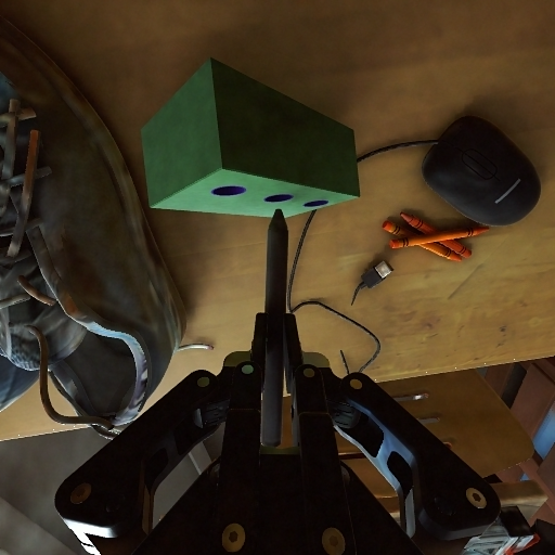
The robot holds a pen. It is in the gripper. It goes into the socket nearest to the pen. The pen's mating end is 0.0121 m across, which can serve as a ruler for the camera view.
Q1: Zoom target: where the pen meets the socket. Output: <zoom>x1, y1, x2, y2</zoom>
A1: <zoom>230, 180, 340, 290</zoom>
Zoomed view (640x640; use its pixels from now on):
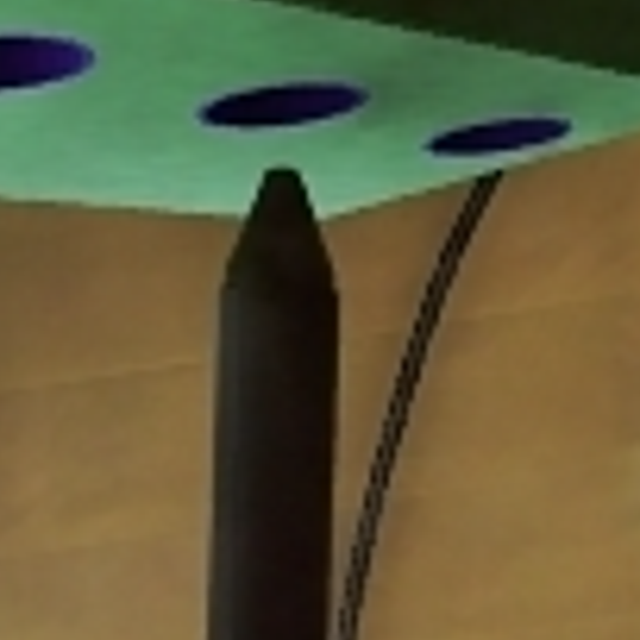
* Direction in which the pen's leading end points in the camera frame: [0.03, -1.00, -0.01]
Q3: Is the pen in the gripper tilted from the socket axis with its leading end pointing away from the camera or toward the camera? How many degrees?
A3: Away, 1°
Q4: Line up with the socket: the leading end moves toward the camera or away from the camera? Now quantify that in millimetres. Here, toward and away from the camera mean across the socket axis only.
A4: Can't tell exactly from this view: somewhere between 3.0 mm toward and 8.0 mm away. A closer look or another angle would help.
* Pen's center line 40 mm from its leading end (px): (270, 575)
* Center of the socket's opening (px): (282, 106)
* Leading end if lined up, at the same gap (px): (288, 164)
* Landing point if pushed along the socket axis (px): (277, 108)
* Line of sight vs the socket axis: 76°
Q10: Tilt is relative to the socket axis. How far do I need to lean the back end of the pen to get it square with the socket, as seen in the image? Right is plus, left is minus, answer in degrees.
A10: 8°
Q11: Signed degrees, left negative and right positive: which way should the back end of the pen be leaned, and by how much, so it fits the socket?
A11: +8°
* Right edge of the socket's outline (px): (360, 98)
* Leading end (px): (283, 165)
